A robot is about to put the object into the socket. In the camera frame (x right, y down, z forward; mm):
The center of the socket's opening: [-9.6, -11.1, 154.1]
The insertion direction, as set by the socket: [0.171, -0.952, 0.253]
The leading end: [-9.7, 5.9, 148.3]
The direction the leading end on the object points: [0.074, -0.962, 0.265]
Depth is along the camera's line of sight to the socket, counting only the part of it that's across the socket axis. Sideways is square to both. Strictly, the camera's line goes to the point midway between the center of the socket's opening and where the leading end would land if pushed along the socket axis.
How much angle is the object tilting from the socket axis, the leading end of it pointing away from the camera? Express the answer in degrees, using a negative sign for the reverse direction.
+1
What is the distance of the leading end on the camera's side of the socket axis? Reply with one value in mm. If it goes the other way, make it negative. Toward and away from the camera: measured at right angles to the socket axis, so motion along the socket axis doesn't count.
+2
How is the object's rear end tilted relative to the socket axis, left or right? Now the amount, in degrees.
6° right
